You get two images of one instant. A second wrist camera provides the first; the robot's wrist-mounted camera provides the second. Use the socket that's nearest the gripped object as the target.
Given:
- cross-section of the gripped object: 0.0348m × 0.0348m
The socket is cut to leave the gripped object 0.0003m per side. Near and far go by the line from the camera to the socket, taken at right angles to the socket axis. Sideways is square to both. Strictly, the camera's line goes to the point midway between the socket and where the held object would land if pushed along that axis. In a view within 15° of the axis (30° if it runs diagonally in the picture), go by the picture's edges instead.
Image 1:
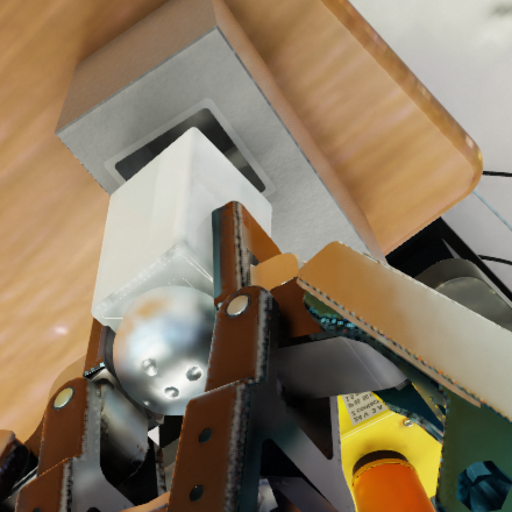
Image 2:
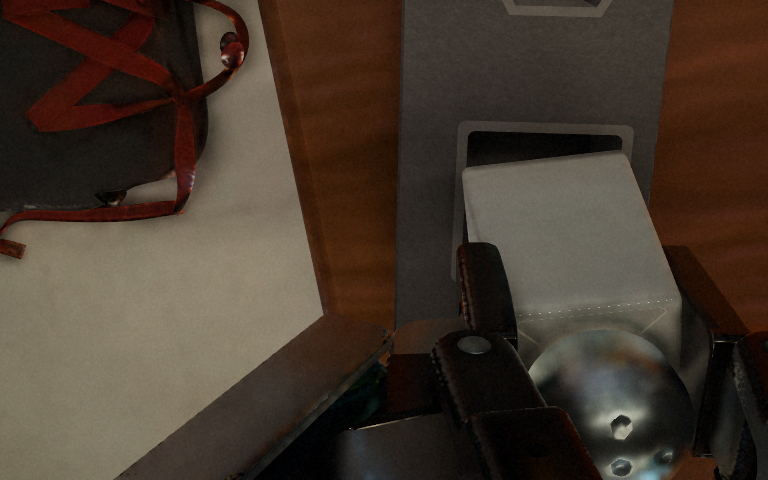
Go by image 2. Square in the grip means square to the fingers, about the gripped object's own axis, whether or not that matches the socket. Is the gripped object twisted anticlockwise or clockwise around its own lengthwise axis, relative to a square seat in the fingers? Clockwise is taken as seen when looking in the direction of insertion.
anticlockwise
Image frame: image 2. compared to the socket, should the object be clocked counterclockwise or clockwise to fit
clockwise
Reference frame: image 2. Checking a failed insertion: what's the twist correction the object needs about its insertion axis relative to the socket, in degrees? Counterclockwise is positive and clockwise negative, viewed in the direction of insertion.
-9°
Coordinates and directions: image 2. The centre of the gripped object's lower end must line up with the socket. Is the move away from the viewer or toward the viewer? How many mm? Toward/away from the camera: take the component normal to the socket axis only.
toward, 0.7 mm
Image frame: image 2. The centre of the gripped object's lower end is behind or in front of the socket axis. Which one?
behind
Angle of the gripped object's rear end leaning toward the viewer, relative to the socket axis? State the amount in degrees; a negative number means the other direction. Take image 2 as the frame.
-6
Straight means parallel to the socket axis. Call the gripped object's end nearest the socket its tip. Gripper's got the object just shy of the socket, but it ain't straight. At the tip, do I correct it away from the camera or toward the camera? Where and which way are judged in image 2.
Away
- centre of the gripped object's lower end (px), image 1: (190, 200)
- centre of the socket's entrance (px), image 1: (190, 177)
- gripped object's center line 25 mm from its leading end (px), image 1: (186, 244)
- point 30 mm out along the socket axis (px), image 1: (194, 231)
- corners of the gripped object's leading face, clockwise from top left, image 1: (108, 195), (194, 123), (273, 205), (187, 269)
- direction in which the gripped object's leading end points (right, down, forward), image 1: [0.07, -0.43, 0.90]
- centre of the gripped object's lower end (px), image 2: (546, 229)
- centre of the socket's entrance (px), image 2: (539, 206)
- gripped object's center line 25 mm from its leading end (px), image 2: (563, 284)
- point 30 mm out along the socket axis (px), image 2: (555, 250)
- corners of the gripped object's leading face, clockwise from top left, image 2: (460, 166), (625, 147), (627, 290), (475, 305)
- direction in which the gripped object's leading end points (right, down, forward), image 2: [0.03, -0.44, 0.90]
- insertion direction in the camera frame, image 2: [0.05, -0.34, 0.94]
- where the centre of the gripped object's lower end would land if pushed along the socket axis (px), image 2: (539, 209)
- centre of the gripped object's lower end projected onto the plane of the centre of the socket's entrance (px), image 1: (189, 175)
